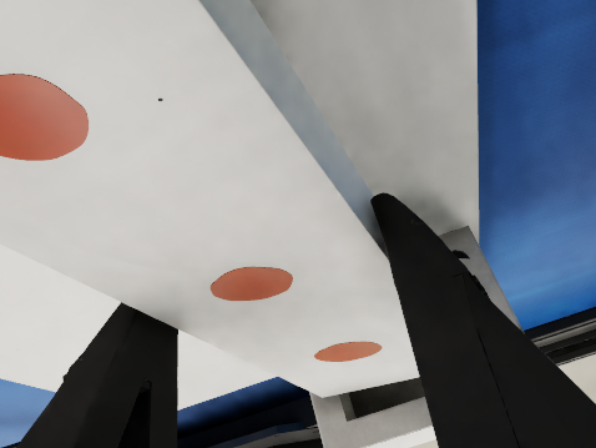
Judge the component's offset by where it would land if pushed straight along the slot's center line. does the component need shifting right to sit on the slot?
yes

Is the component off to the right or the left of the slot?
It's off to the left.

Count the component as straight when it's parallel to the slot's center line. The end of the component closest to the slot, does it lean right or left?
It leans right.

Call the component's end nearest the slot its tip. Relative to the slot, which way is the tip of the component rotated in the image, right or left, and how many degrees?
Right, 8 degrees

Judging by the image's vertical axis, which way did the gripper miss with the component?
Up

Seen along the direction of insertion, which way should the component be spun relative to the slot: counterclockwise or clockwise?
It should be spun counterclockwise.
